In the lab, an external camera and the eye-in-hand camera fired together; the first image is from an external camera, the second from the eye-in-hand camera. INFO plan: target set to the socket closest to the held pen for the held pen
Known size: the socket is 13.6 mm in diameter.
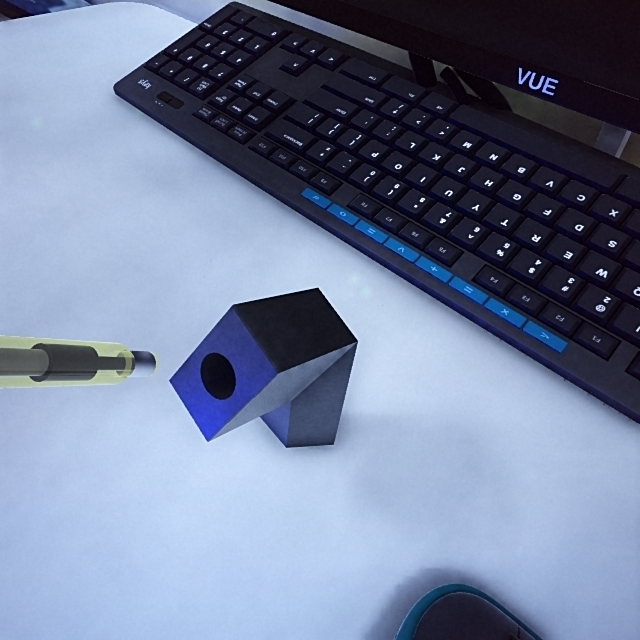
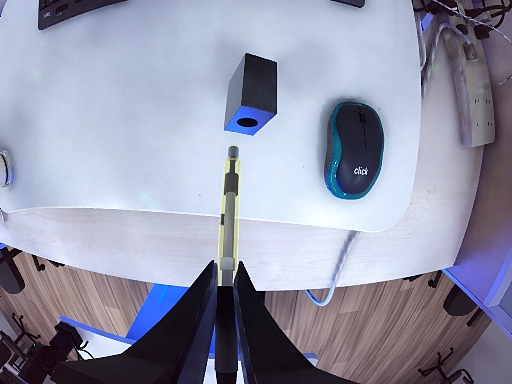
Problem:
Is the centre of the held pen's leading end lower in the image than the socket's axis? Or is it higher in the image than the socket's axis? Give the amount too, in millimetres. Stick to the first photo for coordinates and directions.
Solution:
8.5 mm higher

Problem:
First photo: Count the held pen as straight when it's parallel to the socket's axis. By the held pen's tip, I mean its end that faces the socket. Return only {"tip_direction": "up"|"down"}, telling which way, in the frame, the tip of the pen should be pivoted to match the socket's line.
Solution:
{"tip_direction": "up"}

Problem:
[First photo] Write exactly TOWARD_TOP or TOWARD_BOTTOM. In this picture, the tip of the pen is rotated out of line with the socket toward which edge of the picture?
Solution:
TOWARD_BOTTOM

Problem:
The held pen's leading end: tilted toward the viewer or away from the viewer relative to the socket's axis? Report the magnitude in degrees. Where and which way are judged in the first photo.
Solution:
14° away

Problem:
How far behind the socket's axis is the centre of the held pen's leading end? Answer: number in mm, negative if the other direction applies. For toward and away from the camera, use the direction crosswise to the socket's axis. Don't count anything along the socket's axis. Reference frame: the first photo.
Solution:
+1.2
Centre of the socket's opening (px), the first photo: (217, 376)
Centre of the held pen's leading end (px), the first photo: (149, 364)
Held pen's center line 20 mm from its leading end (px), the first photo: (85, 363)
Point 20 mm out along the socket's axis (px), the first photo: (160, 396)
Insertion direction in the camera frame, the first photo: [0.55, -0.16, 0.82]
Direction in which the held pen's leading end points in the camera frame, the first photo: [0.39, 0.09, 0.92]
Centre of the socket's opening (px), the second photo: (247, 122)
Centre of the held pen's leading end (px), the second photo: (233, 147)
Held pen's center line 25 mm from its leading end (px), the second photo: (231, 184)
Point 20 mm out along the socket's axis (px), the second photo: (245, 151)
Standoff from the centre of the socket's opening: 19.2 mm
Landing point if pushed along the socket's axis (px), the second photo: (235, 118)
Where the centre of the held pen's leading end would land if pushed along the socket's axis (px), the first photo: (205, 348)
